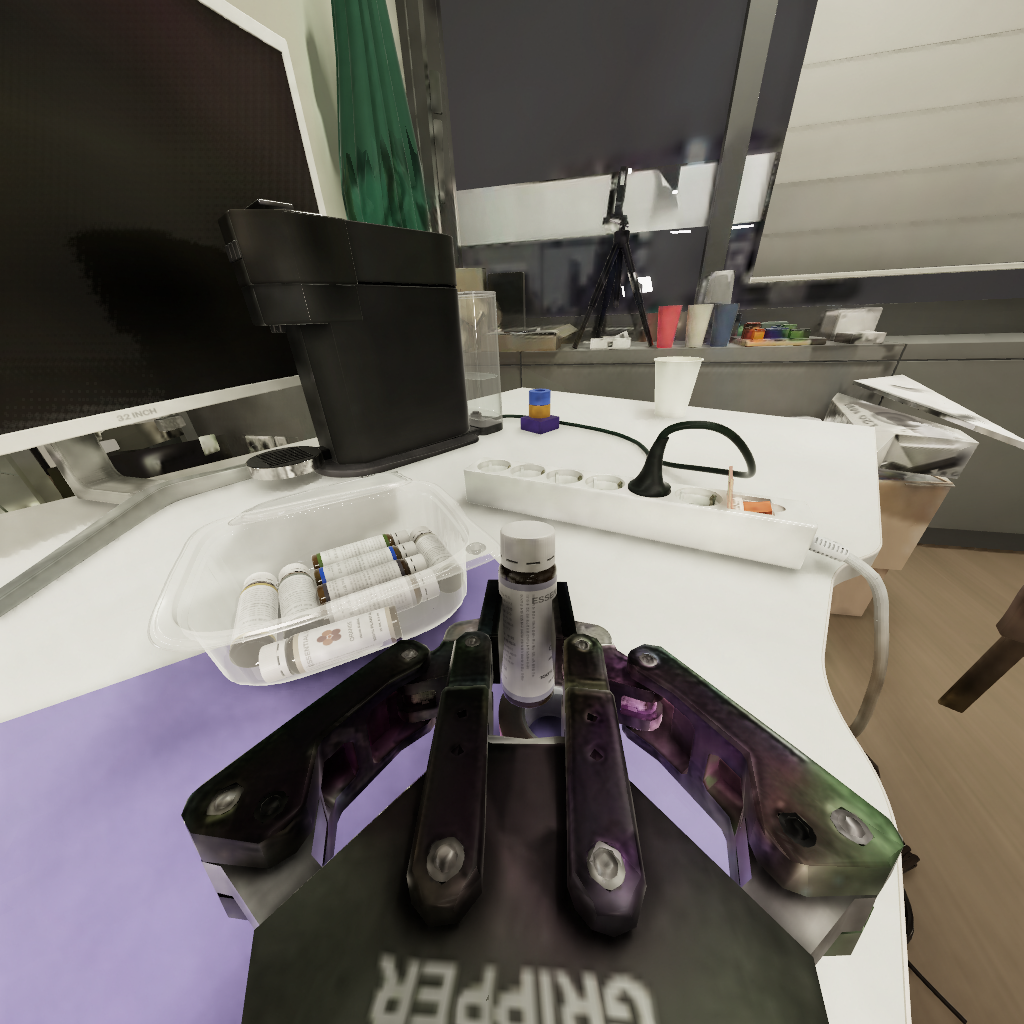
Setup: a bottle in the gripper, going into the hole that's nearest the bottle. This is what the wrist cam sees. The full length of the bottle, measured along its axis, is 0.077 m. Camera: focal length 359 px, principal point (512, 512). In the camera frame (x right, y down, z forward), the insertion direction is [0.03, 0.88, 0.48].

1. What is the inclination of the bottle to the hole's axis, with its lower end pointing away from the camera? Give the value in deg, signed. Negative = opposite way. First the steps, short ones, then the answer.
Lower end at (527, 688)
50 mm back along its center line: (527, 590)
If it were straight, that would be at (526, 604)
The difference has a component of 16.4 px farther from the camera
At about 1.74 px/mm, that's 16.4 / 1.74 = 9.4 mm
Its top leans asin(9.4 / 50) = 11° that way, so its lower end points closer to the camera
Answer: -11
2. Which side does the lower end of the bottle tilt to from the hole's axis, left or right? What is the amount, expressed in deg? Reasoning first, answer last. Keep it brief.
Lower end at (527, 688)
50 mm back along its center line: (527, 590)
If it were straight, that would be at (526, 604)
The difference has a component of 0.0 px right
At about 2.53 px/mm, that's 0.0 / 2.53 = 0.0 mm
Its top leans asin(0.0 / 50) = 0° that way
Answer: 0 deg
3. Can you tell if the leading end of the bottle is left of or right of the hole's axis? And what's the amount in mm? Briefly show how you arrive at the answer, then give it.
Lower end at (527, 688), hole at (553, 712)
Gap along the axis ≈ 15.8 mm
Pushed straight in, it lands at (528, 710)
Its miss has a component of 25.3 px left
Scale that way ≈ 2.14 px/mm
Offset = 25.3 / 2.14 = 11.8 mm
Answer: Left, 11.8 mm
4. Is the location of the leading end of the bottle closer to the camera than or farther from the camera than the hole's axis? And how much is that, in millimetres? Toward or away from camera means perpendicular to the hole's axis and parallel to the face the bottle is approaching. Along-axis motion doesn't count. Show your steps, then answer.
Lower end at (527, 688), hole at (553, 712)
Gap along the axis ≈ 15.8 mm
Pushed straight in, it lands at (528, 710)
Its miss has a component of 0.6 px farther from the camera
Scale that way ≈ 2.05 px/mm
Offset = 0.6 / 2.05 = 0.3 mm
Answer: Farther, 0.3 mm
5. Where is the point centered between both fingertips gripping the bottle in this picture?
(527, 600)
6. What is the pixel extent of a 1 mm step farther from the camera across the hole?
2.1
